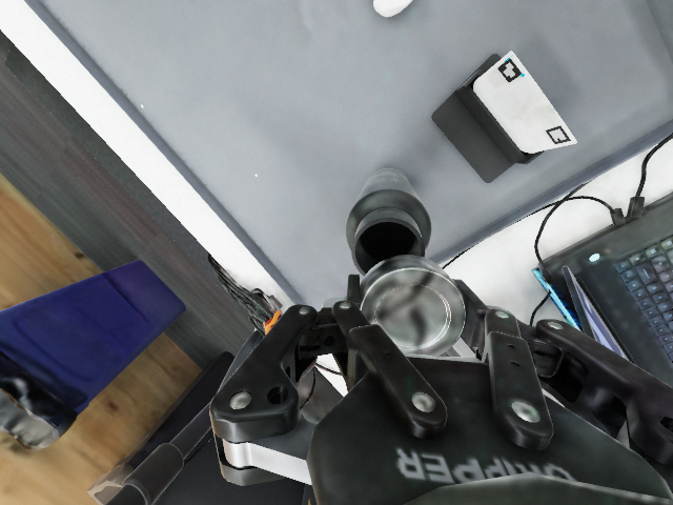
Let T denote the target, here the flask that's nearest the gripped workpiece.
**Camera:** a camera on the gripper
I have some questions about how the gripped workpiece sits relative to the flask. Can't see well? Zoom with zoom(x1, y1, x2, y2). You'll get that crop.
zoom(280, 180, 480, 380)
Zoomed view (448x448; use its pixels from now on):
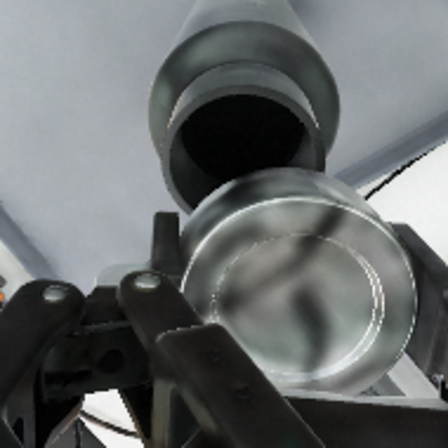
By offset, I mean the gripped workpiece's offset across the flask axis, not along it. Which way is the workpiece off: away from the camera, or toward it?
away
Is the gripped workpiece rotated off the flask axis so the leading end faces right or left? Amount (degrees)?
left, 6°
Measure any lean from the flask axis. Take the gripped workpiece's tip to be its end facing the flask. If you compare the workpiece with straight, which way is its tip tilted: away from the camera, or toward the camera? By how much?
Away from the camera, 5 degrees
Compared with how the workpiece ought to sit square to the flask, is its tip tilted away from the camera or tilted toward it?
Away from the camera
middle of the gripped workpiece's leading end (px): (279, 267)
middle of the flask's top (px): (241, 163)
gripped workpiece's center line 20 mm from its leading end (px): (294, 305)
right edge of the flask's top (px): (327, 157)
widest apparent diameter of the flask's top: 166 px
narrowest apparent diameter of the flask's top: 150 px
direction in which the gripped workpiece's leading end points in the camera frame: [0.08, -0.29, 0.96]
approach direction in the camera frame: [0.17, -0.37, 0.91]
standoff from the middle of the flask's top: 26 mm
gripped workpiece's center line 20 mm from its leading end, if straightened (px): (285, 311)
